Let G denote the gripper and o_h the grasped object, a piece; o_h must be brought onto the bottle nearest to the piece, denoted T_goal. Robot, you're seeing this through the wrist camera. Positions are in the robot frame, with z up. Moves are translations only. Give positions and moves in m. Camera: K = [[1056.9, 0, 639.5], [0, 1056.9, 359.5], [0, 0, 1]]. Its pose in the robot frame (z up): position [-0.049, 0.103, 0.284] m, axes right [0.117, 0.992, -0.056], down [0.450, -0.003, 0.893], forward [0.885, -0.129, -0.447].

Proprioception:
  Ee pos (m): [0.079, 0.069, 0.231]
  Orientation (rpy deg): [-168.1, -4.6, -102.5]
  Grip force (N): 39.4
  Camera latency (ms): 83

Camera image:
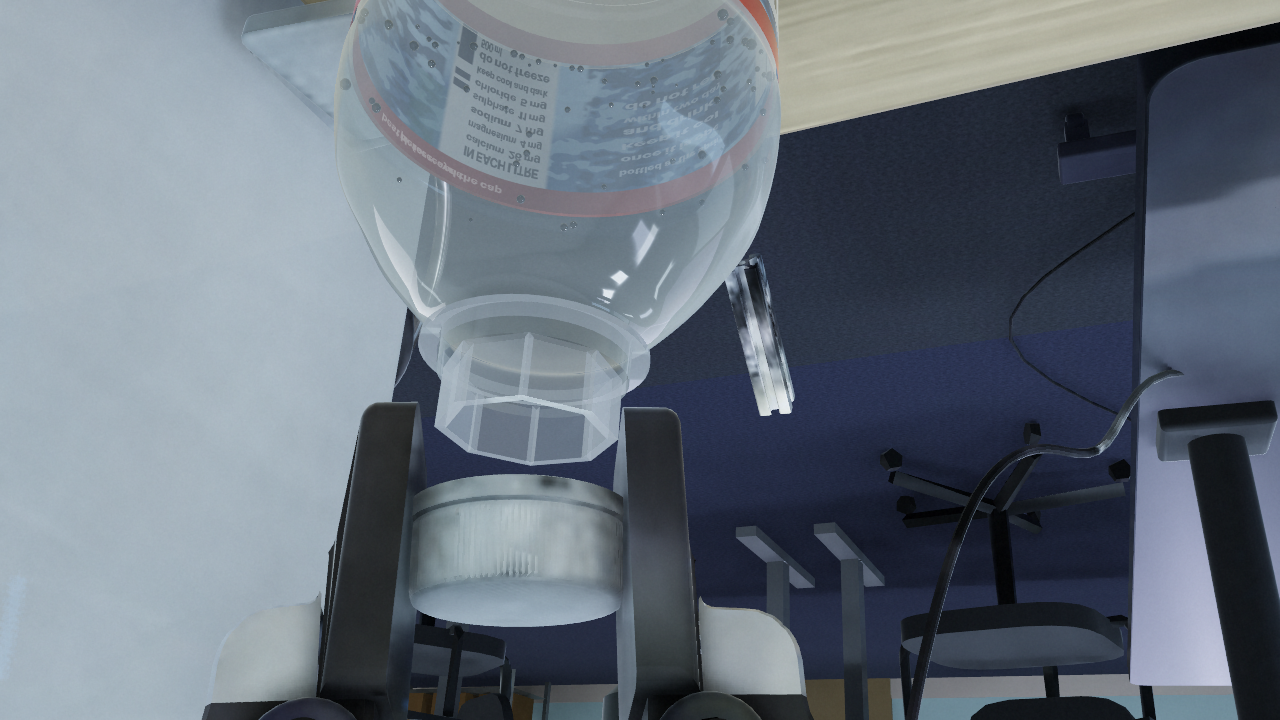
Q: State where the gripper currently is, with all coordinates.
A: [0.079, 0.069, 0.231]
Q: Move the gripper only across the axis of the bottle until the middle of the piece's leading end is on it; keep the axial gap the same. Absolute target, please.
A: [0.074, 0.070, 0.231]
